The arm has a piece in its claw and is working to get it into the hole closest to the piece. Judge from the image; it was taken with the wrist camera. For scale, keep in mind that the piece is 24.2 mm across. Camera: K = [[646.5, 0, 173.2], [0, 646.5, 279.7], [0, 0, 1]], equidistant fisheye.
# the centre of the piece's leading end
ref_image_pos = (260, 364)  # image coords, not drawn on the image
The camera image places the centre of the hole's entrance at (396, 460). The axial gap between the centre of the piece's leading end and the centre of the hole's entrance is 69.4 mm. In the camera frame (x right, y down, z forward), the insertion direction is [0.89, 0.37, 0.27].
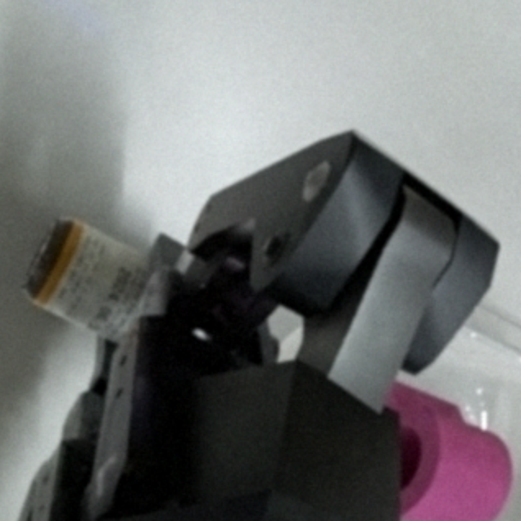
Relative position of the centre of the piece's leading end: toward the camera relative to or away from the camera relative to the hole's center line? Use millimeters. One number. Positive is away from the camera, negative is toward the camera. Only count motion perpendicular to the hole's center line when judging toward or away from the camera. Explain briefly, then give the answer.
Leading end at (260, 364), hole at (396, 460)
Gap along the axis ≈ 69.4 mm
Pushed straight in, it lands at (430, 427)
Its miss has a component of 21.0 px toward the camera
Scale that way ≈ 1.85 px/mm
Offset = 21.0 / 1.85 = 11.4 mm
Final answer: -11.4
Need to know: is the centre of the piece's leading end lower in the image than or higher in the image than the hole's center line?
Higher
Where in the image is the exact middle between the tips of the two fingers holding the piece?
(158, 298)
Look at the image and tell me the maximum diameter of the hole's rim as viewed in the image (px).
71
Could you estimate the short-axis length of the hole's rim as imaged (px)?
44
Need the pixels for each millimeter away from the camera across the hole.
1.8
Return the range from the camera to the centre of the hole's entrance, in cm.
23.4 cm
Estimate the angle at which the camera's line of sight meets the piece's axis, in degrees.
64
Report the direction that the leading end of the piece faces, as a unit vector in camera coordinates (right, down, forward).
[0.85, 0.44, 0.27]
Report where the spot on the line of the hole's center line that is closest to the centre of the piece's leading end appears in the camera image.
(228, 404)
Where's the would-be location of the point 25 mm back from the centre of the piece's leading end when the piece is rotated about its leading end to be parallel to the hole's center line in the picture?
(183, 334)
